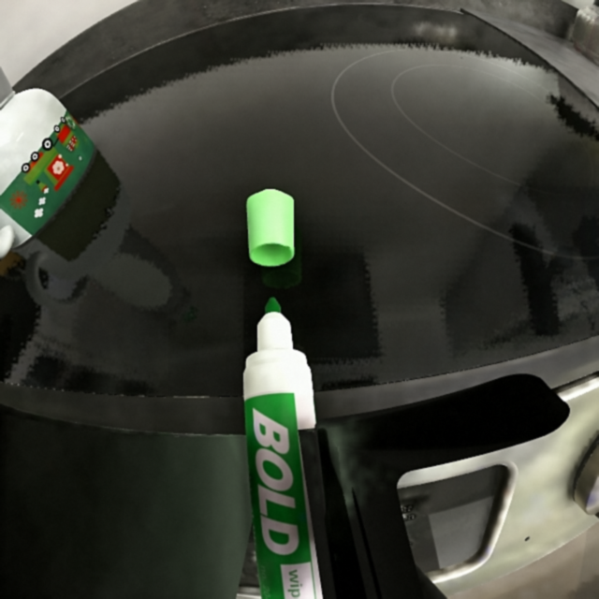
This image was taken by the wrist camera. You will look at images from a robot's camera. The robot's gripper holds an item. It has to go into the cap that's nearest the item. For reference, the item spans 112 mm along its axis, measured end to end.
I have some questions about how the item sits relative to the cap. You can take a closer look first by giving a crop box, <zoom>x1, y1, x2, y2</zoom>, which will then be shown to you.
<zoom>120, 140, 370, 390</zoom>
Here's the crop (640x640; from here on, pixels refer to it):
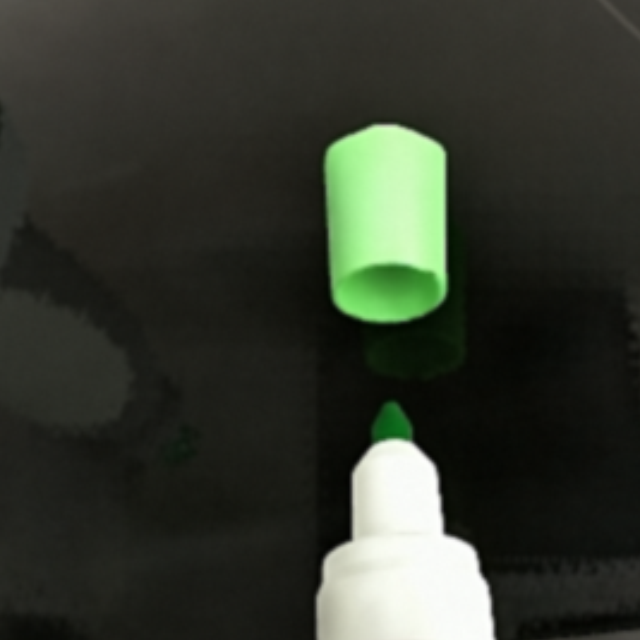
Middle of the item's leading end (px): (390,405)
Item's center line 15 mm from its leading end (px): (397,525)
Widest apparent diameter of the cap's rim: 104 px
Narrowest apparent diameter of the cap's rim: 55 px
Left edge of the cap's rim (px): (336,296)
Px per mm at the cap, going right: 7.4
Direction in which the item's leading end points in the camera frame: [-0.10, -0.84, 0.53]
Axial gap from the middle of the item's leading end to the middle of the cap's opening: 19.7 mm
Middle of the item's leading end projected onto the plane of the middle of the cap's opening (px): (384,263)
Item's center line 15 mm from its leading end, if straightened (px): (396,532)

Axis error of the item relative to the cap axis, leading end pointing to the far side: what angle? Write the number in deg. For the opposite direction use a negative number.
9

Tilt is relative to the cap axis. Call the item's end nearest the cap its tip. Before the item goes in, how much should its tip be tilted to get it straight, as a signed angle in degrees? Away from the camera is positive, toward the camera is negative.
-9°

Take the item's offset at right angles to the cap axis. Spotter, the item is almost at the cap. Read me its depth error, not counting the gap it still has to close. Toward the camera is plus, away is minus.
+7.5 mm

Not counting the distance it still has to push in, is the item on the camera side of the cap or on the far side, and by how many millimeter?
On the camera side, 7.5 mm.
